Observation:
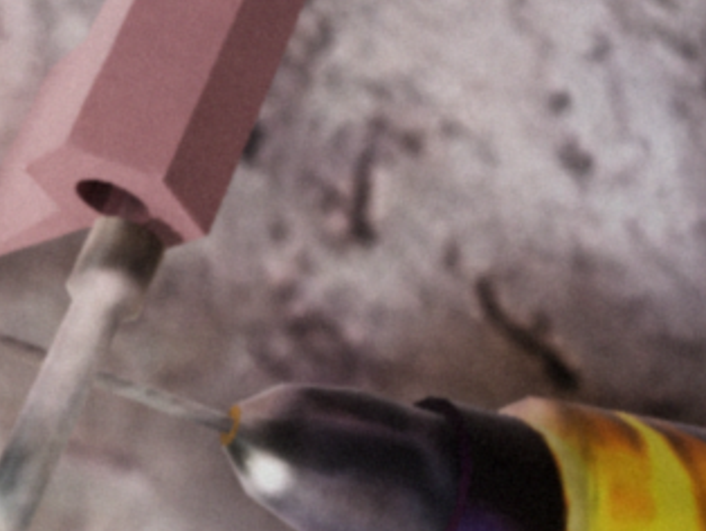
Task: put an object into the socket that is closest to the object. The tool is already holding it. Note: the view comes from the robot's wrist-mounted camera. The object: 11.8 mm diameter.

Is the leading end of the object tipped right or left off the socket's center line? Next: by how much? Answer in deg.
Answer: 0 degrees
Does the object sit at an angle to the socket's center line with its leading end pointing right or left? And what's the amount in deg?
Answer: 0 degrees
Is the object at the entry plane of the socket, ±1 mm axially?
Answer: no
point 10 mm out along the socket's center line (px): (87, 256)
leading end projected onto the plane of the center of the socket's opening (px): (137, 221)
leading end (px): (130, 237)
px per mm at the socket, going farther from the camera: 2.6
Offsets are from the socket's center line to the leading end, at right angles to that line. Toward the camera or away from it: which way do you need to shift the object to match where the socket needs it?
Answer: Toward
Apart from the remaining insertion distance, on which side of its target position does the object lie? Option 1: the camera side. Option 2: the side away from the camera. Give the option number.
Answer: 2
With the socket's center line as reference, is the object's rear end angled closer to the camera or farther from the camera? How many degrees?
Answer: 1 degree closer
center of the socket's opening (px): (112, 201)
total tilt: 1 degree
